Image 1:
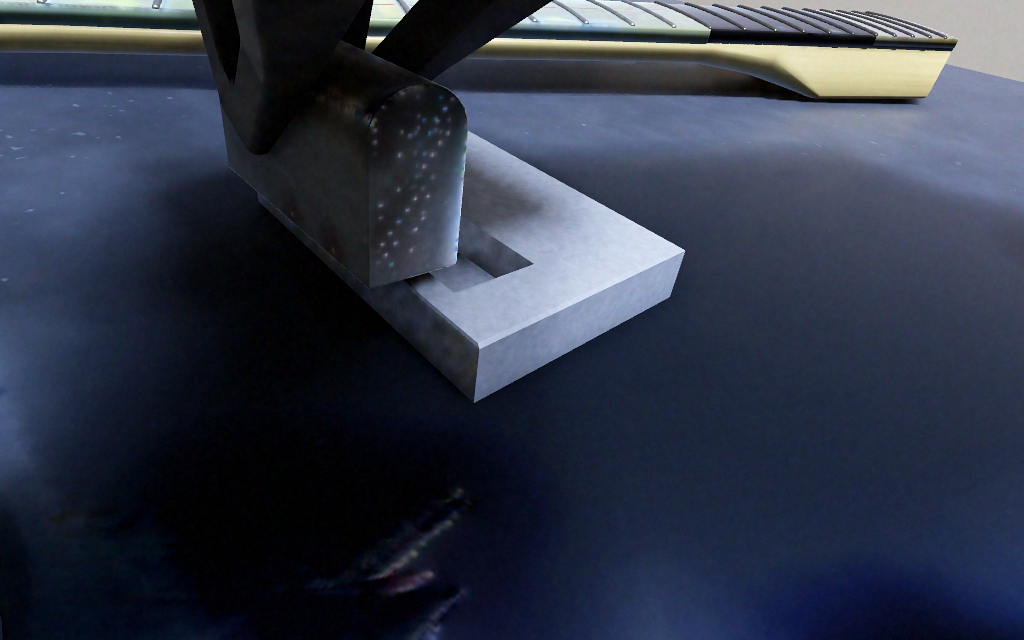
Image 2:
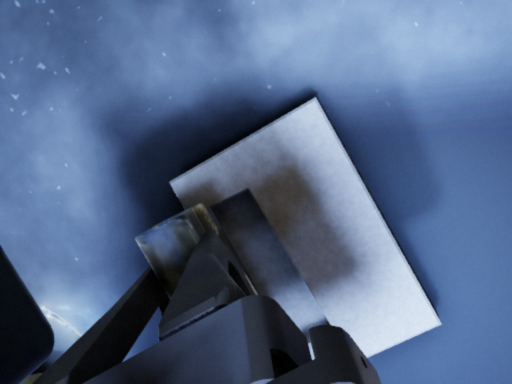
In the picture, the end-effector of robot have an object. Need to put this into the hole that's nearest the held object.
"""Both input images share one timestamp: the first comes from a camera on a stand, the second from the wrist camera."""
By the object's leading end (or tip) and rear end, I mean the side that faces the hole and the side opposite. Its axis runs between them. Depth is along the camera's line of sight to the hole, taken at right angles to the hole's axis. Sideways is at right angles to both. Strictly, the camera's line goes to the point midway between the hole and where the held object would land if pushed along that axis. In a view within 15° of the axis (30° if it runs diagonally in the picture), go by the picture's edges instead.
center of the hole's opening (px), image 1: (408, 213)
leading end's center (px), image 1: (332, 212)
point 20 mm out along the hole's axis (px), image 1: (408, 130)
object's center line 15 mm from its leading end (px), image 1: (330, 146)
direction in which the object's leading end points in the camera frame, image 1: [-0.13, 0.81, 0.57]
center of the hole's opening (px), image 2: (268, 271)
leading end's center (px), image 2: (223, 282)
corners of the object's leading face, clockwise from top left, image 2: (160, 222), (204, 198), (287, 342), (242, 364)
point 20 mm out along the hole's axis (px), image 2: (260, 288)
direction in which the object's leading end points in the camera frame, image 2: [0.14, -0.13, 0.98]
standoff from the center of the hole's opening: 3 mm
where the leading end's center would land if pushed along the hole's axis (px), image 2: (225, 280)
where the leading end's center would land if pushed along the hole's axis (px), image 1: (333, 222)
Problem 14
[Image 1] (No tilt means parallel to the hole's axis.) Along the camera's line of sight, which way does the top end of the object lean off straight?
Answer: Away from the camera
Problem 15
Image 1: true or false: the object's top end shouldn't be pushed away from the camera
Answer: true
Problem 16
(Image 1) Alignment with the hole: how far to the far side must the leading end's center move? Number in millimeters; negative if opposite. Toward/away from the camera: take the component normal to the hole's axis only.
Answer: 5
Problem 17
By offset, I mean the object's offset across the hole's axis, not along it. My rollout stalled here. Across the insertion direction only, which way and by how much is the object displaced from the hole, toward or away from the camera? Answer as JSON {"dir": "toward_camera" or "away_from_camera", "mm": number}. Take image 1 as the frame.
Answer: {"dir": "toward_camera", "mm": 5}
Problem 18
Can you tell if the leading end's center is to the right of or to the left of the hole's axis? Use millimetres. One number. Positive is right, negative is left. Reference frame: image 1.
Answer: -17
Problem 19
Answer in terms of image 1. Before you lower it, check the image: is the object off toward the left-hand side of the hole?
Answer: Yes
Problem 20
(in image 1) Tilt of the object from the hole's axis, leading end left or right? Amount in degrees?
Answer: 2° left
